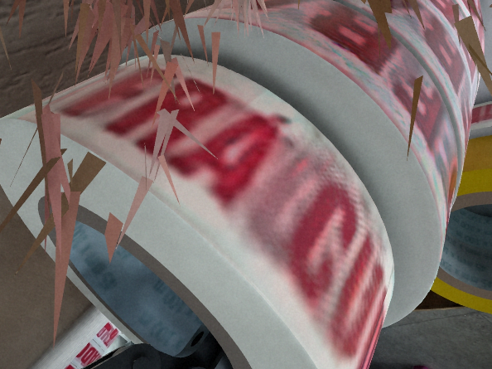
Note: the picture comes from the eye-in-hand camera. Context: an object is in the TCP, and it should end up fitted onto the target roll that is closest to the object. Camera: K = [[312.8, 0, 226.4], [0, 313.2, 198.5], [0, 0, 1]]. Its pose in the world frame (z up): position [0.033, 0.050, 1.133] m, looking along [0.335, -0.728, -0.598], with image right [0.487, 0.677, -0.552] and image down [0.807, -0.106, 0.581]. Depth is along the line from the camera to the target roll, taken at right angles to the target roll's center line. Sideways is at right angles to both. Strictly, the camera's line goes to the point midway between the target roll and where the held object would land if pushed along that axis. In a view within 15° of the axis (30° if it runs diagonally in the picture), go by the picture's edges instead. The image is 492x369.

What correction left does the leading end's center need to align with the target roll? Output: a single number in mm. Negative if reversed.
-2
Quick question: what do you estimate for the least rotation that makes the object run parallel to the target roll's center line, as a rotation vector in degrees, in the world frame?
[-1, 0, 0]
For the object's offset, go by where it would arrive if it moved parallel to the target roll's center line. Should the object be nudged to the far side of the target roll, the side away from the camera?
No
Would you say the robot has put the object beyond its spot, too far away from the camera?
Yes
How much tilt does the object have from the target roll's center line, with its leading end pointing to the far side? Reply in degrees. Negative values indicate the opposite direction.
-1.0
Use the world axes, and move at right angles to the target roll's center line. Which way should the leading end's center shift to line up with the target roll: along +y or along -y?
+y
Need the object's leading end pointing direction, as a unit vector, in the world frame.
[-0.01, 0.02, -1.00]
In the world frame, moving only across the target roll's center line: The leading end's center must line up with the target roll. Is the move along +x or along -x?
-x
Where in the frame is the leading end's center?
(212, 227)
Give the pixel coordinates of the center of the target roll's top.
(231, 214)
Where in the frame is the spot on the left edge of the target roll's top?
(103, 98)
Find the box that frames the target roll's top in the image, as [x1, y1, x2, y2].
[103, 18, 440, 335]
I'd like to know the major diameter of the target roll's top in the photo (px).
391 px
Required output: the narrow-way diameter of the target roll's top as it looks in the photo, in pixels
249 px
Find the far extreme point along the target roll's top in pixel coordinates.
(183, 265)
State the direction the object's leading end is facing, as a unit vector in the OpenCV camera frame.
[0.56, -0.59, 0.58]
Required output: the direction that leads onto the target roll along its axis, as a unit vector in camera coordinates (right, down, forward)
[0.55, -0.58, 0.60]
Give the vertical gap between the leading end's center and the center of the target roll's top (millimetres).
7 mm
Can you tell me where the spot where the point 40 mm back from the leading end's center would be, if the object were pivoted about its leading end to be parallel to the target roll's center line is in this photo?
(146, 301)
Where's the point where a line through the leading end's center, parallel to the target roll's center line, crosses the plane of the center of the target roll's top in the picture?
(222, 217)
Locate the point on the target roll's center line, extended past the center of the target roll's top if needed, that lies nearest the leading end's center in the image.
(221, 225)
